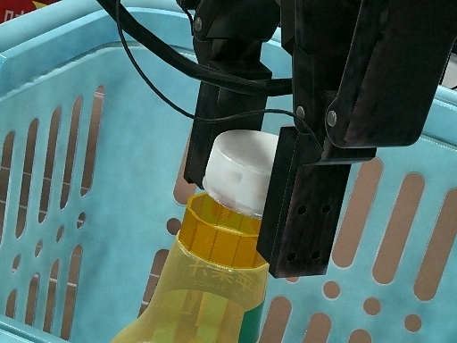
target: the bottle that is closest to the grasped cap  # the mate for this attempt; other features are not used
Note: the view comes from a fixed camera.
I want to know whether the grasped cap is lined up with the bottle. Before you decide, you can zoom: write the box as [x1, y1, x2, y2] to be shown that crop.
[80, 70, 330, 320]
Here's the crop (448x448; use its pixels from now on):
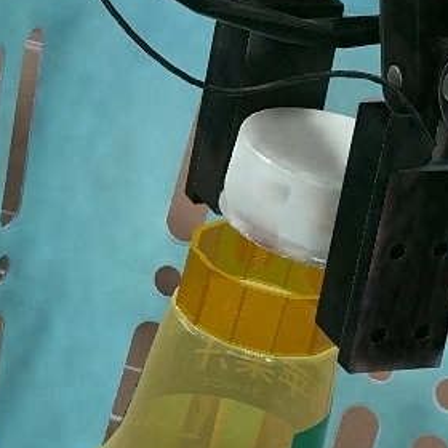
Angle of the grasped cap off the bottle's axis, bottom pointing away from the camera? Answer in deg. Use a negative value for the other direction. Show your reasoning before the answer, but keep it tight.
If it were straight, the grasped cap would be seen about 67° from end-on
It's seen about 68° from end-on
Its top leans 68 - 67 = 1° further from the camera, so its bottom points nearer to the camera
Answer: -1
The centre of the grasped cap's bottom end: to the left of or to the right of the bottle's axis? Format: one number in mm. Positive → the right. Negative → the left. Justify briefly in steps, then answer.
Bottom at (317, 227), bottle at (273, 258)
Gap along the axis ≈ 8.3 mm
Pushed straight on, it lands at (306, 265)
Its miss has a component of 33.3 px to the right
Scale that way ≈ 5.19 px/mm
Offset = 33.3 / 5.19 = 6.4 mm
Answer: 6.4
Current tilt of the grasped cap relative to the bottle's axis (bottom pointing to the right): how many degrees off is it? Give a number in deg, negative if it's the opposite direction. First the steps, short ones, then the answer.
Bottom at (317, 227)
10 mm back along its center line: (330, 180)
If it were straight, that would be at (330, 180)
The difference has a component of 0.1 px to the right
At about 5.26 px/mm, that's 0.1 / 5.26 = 0.0 mm
Its top leans asin(0.0 / 10) = 0° that way
Answer: 0
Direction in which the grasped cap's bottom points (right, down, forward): [-0.25, 0.90, 0.37]
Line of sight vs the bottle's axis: 66°
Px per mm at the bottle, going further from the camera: 2.1
